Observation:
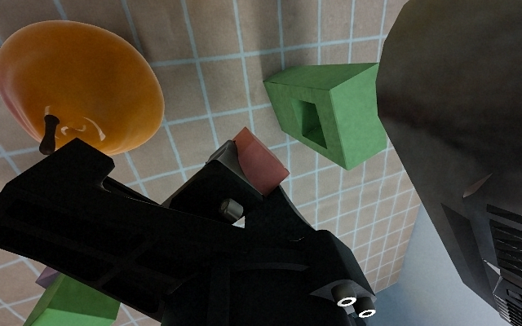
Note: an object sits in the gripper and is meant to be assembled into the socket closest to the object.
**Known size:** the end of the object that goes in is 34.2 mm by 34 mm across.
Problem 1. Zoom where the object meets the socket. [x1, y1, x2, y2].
[170, 40, 360, 230]
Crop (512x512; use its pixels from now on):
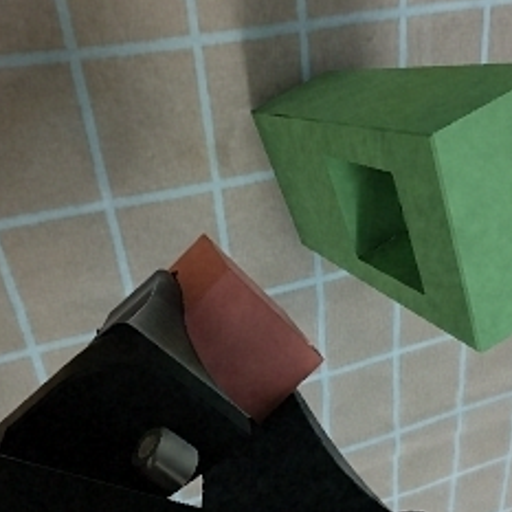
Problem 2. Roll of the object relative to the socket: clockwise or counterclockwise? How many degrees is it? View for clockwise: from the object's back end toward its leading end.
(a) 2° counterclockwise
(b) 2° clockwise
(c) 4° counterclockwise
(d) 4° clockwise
c
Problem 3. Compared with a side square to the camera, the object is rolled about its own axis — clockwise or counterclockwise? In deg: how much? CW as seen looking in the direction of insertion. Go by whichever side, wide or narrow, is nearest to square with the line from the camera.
24° clockwise
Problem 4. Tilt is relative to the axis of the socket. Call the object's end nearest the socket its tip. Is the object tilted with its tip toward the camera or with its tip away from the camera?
It's tilted 12° with its tip toward the camera.
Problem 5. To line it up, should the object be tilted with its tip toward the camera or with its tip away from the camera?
Tilt it 12° with its tip away from the camera.
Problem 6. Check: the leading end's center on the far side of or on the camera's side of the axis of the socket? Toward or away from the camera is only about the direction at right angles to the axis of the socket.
camera's side
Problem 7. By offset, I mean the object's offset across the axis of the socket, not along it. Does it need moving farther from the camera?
Yes.
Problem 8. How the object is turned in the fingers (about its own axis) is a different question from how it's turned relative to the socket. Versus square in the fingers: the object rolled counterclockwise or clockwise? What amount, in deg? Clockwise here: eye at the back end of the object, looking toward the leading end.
3° counterclockwise
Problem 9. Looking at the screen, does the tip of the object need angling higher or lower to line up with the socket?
Lower
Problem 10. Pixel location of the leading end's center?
x=262, y=292
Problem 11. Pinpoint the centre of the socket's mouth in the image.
x=372, y=222
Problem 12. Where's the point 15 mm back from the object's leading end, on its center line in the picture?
x=220, y=333
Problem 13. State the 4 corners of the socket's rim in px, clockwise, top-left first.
x=322, y=154, x=392, y=172, x=425, y=296, x=357, y=258
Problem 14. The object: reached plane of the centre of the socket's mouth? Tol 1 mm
no
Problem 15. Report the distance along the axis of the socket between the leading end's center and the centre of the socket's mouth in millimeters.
38 mm
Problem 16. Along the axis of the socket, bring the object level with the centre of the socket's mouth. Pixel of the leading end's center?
x=386, y=221
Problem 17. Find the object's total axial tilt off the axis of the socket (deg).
19
